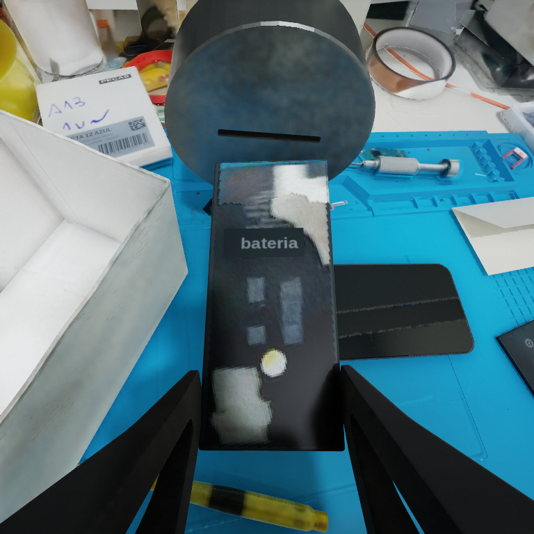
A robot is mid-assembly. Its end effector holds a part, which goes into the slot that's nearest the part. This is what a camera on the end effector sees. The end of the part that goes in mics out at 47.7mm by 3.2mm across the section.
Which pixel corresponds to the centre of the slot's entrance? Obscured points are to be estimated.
(270, 136)
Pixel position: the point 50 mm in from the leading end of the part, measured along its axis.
(270, 275)
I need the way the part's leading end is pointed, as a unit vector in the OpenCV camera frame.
[0.00, -0.96, 0.29]
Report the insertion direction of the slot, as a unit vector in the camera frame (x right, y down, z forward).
[-0.03, -0.91, 0.42]
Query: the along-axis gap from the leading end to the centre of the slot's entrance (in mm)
20.1 mm
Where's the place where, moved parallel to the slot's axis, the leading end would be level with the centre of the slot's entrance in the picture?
(269, 127)
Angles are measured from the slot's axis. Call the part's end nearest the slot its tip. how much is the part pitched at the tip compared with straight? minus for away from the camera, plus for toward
+8°
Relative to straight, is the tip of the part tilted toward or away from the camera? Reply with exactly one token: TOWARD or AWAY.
TOWARD
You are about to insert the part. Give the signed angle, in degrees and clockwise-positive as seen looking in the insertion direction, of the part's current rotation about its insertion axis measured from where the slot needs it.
-9°
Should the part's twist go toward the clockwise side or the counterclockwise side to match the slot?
clockwise
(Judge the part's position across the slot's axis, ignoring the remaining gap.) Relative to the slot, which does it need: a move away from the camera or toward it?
away
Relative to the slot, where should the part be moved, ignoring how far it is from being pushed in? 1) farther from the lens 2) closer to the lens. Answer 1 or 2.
1
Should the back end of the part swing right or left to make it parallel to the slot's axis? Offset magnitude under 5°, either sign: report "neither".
neither
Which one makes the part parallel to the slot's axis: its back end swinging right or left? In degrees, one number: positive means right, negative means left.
+2
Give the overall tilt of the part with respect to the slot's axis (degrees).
9°
